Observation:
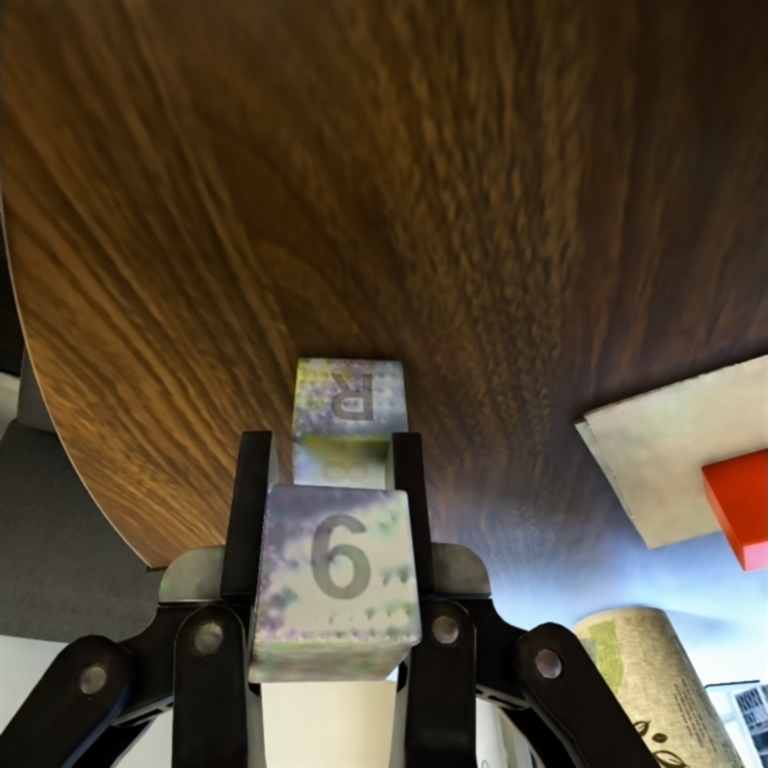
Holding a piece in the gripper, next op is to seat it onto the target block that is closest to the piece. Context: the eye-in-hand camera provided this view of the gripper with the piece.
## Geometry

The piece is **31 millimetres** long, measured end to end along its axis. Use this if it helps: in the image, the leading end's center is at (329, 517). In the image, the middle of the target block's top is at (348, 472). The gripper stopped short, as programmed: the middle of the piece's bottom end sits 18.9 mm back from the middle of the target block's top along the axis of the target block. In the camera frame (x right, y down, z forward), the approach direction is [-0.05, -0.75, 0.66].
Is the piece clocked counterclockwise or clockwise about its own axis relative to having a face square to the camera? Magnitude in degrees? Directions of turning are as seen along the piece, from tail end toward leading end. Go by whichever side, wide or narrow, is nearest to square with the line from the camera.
clockwise, 8.5°
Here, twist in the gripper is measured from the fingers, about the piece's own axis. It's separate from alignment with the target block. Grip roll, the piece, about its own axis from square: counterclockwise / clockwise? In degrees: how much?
clockwise, 8.7°
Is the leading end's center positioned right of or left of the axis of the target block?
left
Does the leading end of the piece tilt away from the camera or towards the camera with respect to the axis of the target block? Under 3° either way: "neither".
neither
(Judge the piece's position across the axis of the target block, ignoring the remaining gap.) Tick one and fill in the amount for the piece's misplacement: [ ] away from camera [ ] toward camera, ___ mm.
Toward camera, 10.5 mm
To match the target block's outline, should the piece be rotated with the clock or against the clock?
against
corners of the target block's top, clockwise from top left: (290, 439), (410, 441), (396, 500), (294, 499)
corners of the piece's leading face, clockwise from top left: (268, 479), (408, 488), (378, 548), (260, 543)
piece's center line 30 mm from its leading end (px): (328, 660)
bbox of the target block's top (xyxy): [290, 439, 410, 500]
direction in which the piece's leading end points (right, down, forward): [-0.06, -0.75, 0.66]
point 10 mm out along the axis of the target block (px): (348, 505)
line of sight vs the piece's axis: 62.6°
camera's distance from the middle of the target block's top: 14.5 cm
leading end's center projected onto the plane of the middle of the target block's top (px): (330, 449)
